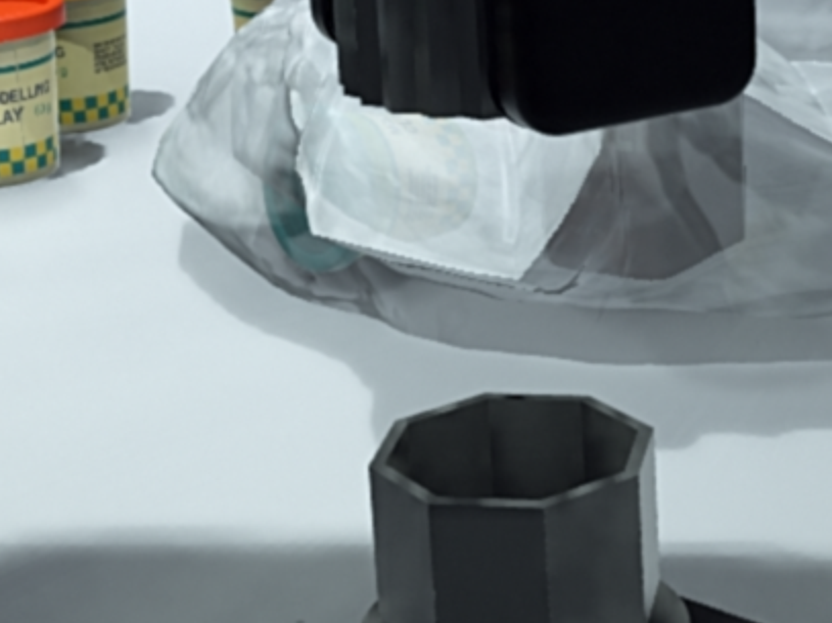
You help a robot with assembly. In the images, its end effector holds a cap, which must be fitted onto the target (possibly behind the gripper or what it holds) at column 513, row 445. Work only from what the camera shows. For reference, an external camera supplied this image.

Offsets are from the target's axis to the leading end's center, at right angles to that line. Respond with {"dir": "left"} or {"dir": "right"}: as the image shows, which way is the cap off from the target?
{"dir": "right"}
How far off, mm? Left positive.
-3.1 mm
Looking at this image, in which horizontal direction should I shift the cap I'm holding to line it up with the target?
To the left.
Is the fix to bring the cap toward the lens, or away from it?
Away from the lens, 7.7 mm.
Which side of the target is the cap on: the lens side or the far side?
the lens side
